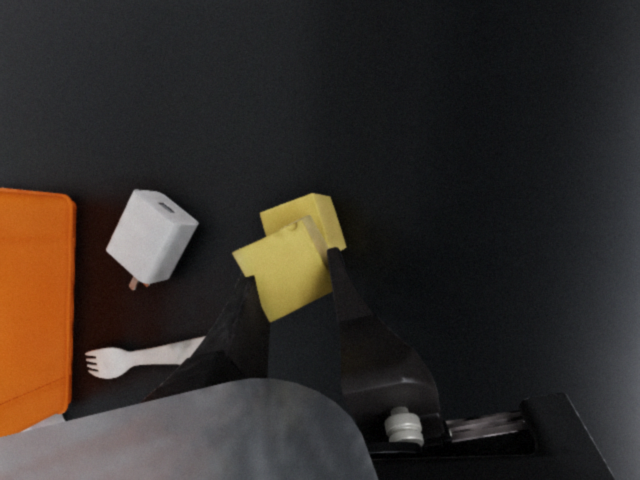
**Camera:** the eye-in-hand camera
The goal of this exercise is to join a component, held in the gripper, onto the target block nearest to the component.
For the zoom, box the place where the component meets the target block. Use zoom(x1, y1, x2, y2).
zoom(140, 130, 360, 350)
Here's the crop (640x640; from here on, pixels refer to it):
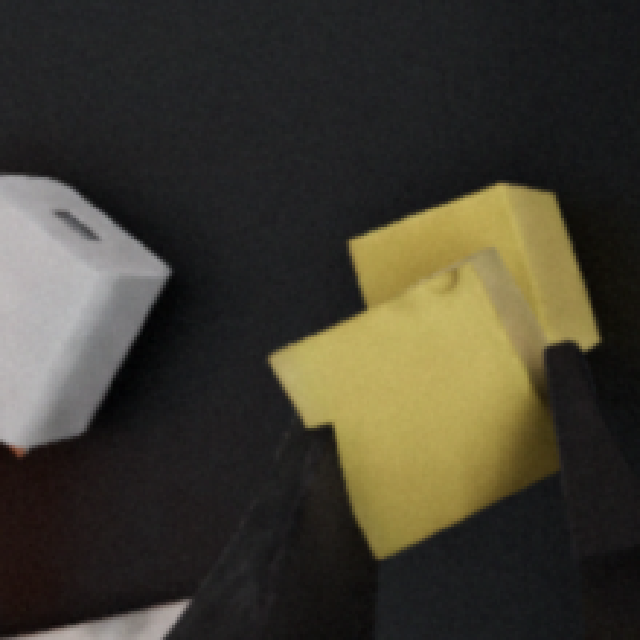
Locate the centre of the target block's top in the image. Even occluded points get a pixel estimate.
(446,297)
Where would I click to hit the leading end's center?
(460,372)
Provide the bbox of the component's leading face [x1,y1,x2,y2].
[334, 243, 588, 496]
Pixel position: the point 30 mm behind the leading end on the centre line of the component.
(426,407)
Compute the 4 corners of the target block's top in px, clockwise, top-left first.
(345,238), (502,181), (554,361), (393,407)
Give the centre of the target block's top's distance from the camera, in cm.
18.6 cm
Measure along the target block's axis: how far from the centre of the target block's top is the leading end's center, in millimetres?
8.0 mm
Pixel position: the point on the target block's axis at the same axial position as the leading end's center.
(428,299)
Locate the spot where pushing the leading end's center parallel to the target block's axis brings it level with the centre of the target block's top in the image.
(476,368)
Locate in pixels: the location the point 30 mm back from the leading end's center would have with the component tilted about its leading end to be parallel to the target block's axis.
(383,393)
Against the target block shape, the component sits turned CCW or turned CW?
CCW
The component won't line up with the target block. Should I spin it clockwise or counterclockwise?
Spin it 11° clockwise.
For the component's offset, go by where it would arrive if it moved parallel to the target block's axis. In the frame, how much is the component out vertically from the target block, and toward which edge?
14.0 mm, toward the bottom edge
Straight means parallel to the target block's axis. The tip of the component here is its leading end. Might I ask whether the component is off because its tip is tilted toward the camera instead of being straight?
No
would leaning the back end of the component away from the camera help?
yes
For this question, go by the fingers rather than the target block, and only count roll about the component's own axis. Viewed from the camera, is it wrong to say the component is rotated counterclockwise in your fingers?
No
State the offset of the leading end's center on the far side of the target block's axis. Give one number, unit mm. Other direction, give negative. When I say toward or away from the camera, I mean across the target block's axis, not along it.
-3.7
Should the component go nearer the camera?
No
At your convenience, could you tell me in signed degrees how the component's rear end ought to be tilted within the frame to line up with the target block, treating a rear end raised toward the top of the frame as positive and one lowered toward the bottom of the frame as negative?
+6°
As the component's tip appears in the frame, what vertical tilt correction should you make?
Tip tilted down
